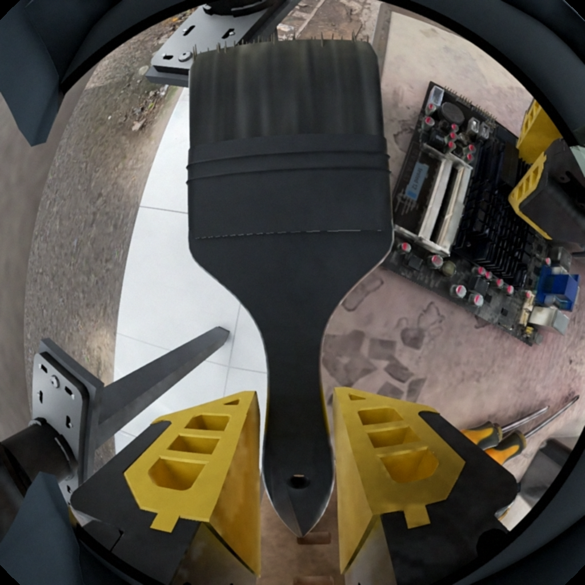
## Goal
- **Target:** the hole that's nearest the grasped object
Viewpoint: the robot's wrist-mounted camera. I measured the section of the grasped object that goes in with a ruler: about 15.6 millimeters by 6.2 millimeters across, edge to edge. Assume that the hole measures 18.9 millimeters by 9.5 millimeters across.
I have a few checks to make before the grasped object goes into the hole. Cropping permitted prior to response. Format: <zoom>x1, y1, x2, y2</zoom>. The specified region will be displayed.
<zoom>230, 450, 340, 560</zoom>
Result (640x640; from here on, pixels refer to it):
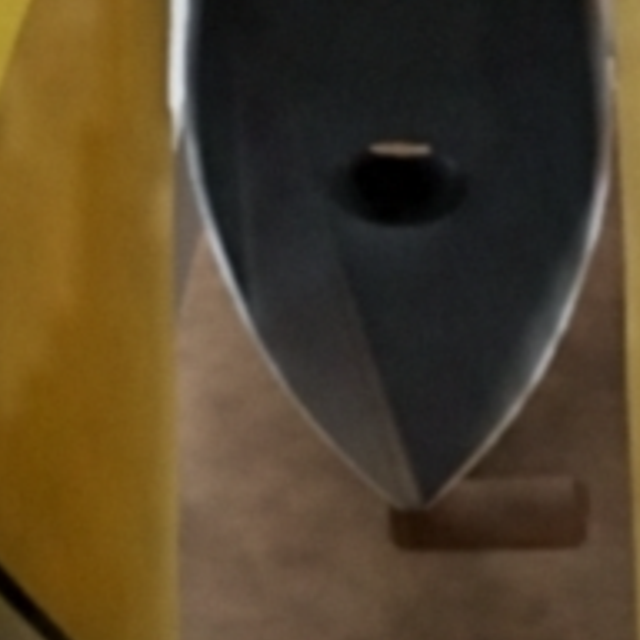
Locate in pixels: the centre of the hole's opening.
(489, 514)
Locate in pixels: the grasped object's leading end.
(413, 492)
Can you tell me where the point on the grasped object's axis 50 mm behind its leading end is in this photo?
(400, 168)
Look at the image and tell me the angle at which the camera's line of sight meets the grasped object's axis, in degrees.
30.1°
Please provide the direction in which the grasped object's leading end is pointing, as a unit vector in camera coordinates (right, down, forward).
[0.04, 0.99, 0.17]
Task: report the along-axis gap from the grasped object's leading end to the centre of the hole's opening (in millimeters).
5.1 mm
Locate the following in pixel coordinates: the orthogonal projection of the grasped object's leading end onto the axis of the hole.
(489, 485)
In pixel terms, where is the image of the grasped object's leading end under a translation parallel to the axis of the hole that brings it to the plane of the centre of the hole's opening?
(415, 522)
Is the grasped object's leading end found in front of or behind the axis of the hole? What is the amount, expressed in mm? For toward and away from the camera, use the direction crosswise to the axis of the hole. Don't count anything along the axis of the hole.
In front, 0.7 mm
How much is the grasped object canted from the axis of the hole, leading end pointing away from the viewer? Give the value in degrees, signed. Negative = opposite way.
6.9
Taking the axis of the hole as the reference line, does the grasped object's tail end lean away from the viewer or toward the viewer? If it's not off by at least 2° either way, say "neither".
Toward
